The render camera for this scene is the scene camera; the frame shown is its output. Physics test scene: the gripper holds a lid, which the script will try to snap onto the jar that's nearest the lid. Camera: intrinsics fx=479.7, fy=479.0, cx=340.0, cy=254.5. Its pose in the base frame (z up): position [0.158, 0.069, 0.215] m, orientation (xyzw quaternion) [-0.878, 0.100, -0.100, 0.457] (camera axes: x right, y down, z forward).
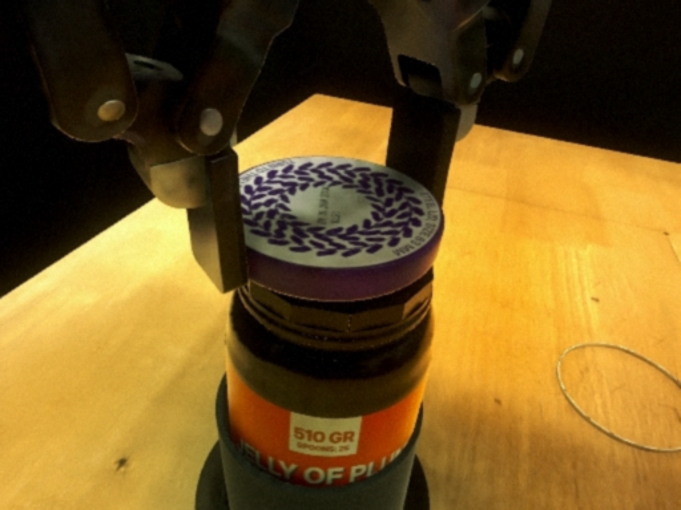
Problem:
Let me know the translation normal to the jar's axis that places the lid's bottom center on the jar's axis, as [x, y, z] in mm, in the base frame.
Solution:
[2.8, -2.2, 0.0]

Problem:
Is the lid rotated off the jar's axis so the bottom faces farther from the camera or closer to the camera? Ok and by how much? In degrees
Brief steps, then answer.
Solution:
If it were straight, the lid would be seen about 59° from end-on
It's seen about 58° from end-on
Its upper end leans 59 - 58 = 1° closer to the camera, so its bottom points farther from the camera
Answer: 1° farther

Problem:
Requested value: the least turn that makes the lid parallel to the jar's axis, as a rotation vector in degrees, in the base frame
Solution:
[-1, 1, 0]

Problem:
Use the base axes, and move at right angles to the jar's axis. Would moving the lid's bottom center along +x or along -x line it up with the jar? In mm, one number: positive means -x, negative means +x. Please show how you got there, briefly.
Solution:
Move right ≈ 3.3 mm, along [0.95, -0.30, 0.00]
Move farther from the camera ≈ -1.2 mm, along [0.30, 0.95, 0.00]
x: 3.3 × 0.95 + -1.2 × 0.3 = 2.8 mm
Answer: -2.8

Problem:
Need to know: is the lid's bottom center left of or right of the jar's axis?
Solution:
Left

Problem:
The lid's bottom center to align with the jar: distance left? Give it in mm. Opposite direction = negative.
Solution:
-3.3
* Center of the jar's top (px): (338, 248)
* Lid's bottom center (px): (329, 230)
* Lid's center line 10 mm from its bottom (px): (330, 201)
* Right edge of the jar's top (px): (434, 257)
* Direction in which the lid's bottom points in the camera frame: [-0.07, 0.81, 0.58]
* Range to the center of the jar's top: 14.7 cm
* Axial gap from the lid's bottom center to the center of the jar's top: 5.4 mm
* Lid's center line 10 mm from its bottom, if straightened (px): (331, 201)
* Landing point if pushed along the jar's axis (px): (327, 245)
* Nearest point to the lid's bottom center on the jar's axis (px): (339, 233)
